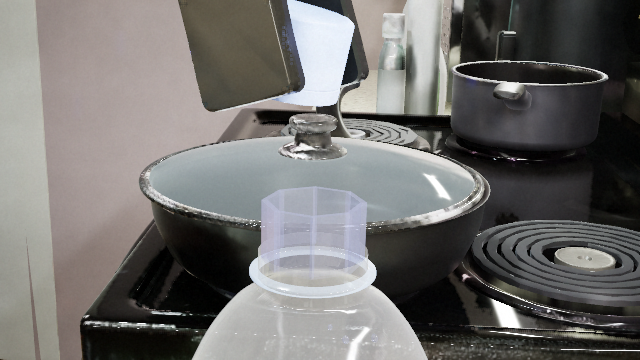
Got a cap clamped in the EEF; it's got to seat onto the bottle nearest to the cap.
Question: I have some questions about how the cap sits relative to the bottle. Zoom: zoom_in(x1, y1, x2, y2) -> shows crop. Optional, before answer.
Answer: zoom_in(140, 0, 470, 330)
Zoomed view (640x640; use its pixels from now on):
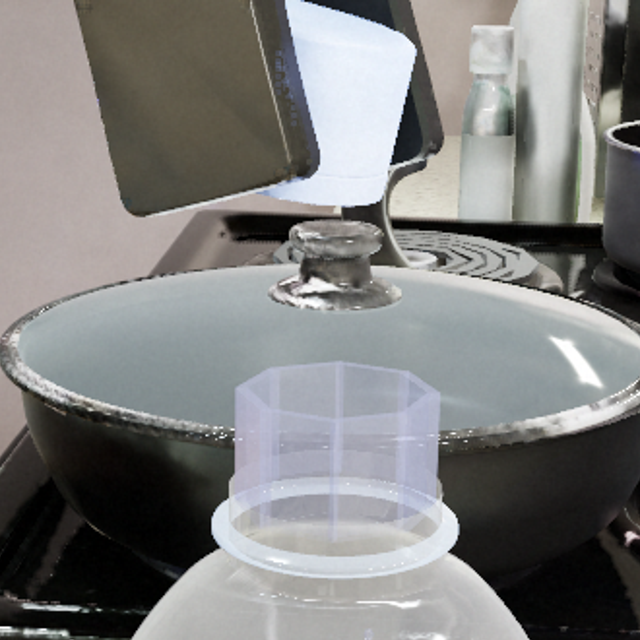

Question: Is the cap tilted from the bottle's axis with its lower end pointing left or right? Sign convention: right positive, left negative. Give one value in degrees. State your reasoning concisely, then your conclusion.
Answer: Lower end at (259, 166)
10 mm back along its center line: (278, 84)
If it were straight, that would be at (259, 81)
The difference has a component of 18.5 px right
At about 8.57 px/mm, that's 18.5 / 8.57 = 2.2 mm
Its rear end leans asin(2.2 / 10) = 13° that way, so its lower end points left
Answer: -13

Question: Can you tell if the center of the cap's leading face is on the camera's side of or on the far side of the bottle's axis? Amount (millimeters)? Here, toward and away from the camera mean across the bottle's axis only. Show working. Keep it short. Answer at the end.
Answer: Lower end at (259, 166), bottle at (337, 390)
Gap along the axis ≈ 26.8 mm
Pushed straight on, it lands at (257, 382)
Its miss has a component of 6.4 px away from the camera
Scale that way ≈ 2.44 px/mm
Offset = 6.4 / 2.44 = 2.6 mm
Answer: Far side, 2.6 mm

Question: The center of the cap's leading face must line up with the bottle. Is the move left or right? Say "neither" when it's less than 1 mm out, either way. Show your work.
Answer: Lower end at (259, 166), bottle at (337, 390)
Gap along the axis ≈ 26.8 mm
Pushed straight on, it lands at (257, 382)
Its miss has a component of 80.0 px left
Scale that way ≈ 8.18 px/mm
Offset = 80.0 / 8.18 = 9.8 mm
Answer: Right

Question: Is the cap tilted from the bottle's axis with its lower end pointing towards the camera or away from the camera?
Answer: Away

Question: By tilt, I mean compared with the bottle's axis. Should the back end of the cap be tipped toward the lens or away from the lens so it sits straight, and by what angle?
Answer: Away from the lens, 2°

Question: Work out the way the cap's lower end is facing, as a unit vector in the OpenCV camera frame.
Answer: [-0.24, 0.93, 0.30]

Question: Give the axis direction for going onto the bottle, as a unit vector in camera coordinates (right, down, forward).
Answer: [-0.02, 0.96, 0.28]

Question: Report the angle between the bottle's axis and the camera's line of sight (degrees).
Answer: 73°

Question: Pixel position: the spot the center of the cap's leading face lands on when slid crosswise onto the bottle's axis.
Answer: (342, 171)

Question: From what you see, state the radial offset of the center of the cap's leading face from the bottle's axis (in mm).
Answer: 10.1 mm
